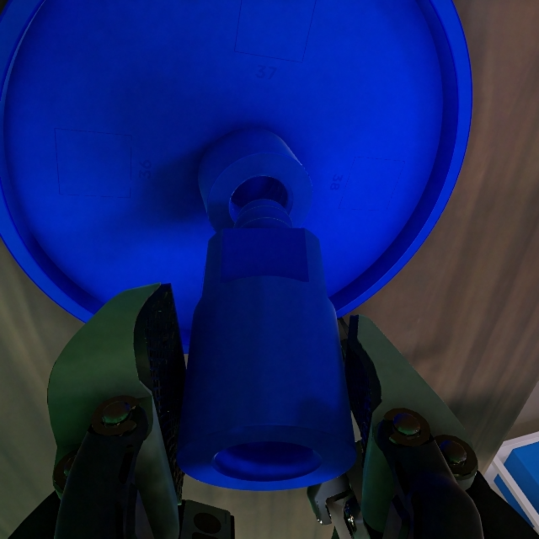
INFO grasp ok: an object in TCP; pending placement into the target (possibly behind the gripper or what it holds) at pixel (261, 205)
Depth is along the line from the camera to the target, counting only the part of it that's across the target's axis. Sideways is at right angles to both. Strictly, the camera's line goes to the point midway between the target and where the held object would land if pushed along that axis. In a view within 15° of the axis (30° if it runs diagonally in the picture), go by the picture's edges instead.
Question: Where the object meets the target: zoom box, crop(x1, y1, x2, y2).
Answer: crop(150, 120, 440, 410)
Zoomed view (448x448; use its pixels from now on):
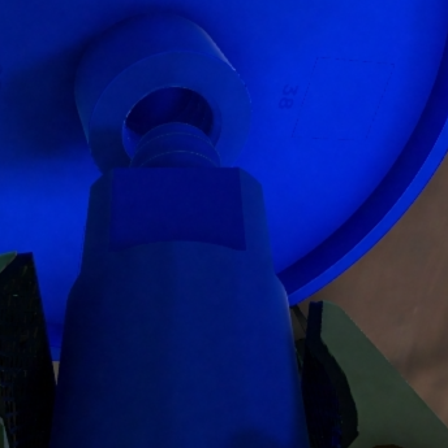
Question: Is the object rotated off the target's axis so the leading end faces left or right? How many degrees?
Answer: right, 16 degrees
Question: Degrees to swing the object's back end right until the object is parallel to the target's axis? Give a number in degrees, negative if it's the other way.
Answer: +16
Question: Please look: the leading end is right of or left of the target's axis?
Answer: left
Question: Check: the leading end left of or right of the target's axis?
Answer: left
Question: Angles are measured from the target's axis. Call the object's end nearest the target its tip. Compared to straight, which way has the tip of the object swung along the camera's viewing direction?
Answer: Toward the camera
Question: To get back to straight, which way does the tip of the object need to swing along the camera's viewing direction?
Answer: Away from the camera
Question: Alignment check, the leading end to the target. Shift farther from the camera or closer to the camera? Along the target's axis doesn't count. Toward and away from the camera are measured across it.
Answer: farther
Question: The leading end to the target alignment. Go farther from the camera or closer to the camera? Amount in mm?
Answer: farther, 2.7 mm
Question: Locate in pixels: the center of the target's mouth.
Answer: (172, 131)
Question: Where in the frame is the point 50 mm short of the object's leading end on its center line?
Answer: (177, 315)
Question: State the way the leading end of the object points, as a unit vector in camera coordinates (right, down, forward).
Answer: [-0.02, -0.74, 0.68]
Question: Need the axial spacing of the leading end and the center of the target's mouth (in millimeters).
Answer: 11.0 mm
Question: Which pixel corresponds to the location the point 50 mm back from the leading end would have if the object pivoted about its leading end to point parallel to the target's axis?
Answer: (241, 281)
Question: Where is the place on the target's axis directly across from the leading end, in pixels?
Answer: (183, 153)
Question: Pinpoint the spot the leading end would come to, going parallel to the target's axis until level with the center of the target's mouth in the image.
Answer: (164, 125)
